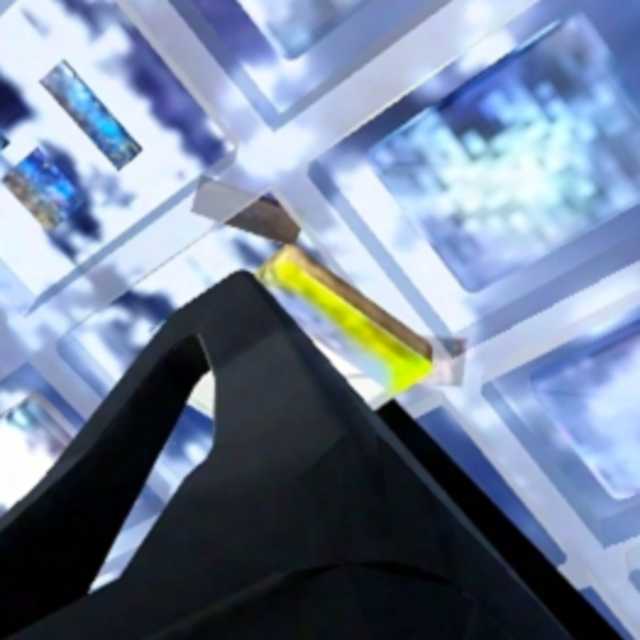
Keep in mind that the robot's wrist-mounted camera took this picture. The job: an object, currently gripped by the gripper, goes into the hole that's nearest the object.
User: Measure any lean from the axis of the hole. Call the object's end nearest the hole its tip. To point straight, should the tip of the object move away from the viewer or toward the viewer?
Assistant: away
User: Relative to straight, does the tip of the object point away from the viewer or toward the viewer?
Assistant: toward
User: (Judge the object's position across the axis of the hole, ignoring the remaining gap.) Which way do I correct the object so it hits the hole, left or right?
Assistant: left
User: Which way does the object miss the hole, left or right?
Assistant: right
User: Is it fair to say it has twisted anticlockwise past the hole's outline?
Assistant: Yes
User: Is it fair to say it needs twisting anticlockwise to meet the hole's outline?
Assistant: No
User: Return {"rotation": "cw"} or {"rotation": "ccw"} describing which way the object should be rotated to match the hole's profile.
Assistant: {"rotation": "cw"}
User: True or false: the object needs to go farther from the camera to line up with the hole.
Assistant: True
